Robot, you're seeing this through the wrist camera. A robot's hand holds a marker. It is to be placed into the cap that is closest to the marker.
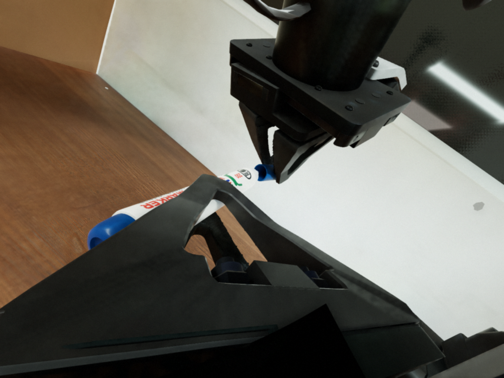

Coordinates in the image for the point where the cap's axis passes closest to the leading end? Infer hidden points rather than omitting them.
(258, 172)
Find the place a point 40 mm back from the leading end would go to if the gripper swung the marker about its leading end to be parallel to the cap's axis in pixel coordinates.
(225, 172)
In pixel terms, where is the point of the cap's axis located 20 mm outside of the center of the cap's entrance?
(245, 172)
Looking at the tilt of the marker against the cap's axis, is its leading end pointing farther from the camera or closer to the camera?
farther
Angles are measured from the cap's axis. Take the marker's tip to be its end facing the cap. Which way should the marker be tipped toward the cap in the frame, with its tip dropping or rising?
dropping
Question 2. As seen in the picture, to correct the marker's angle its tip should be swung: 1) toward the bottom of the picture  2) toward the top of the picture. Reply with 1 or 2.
1
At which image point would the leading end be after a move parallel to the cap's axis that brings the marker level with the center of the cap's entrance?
(259, 172)
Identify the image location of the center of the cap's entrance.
(260, 172)
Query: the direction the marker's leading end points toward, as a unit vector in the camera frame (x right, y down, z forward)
[0.34, -0.23, 0.91]
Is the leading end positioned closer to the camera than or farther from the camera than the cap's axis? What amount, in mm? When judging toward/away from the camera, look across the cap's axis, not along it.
farther, 0.6 mm
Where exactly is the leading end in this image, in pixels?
(257, 172)
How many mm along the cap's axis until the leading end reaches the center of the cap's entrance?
2.9 mm
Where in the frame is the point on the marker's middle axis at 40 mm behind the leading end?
(239, 181)
